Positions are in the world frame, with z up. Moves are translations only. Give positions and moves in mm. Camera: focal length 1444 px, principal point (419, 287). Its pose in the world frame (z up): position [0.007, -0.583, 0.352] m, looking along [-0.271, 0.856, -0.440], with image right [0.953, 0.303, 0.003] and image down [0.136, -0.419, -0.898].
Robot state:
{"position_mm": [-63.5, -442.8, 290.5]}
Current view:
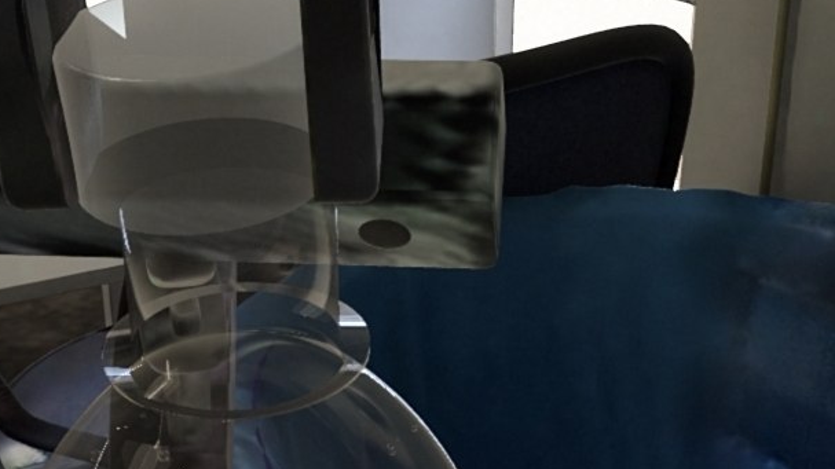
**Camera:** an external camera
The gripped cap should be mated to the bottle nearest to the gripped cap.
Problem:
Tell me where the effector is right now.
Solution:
[-63.5, -442.8, 290.5]
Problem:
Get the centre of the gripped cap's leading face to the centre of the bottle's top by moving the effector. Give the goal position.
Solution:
[-62.6, -439.1, 267.3]
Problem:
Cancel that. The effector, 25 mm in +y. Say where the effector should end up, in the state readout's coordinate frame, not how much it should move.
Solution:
[-63.5, -417.8, 290.5]
